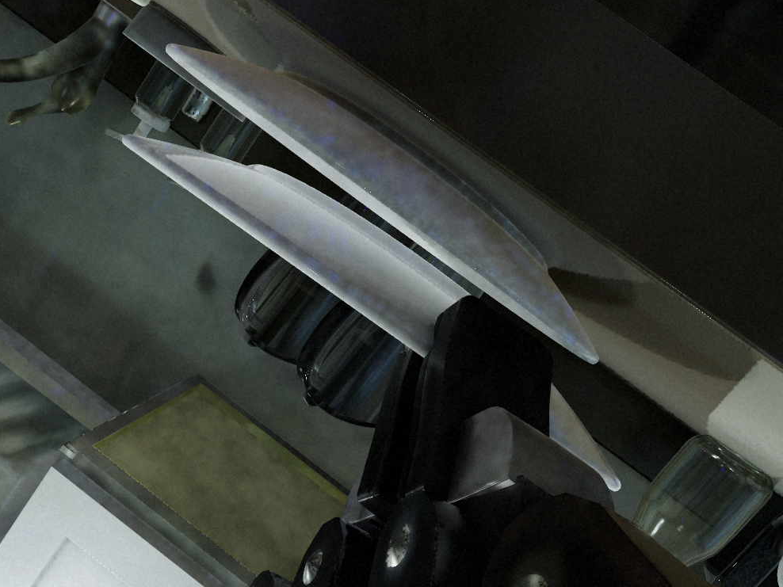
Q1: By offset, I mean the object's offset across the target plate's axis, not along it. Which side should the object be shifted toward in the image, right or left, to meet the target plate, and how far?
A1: Left, 16.4 mm
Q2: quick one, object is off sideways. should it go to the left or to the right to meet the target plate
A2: to the left
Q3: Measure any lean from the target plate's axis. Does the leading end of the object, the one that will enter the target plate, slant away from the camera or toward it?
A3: away
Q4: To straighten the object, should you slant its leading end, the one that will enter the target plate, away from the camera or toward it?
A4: toward
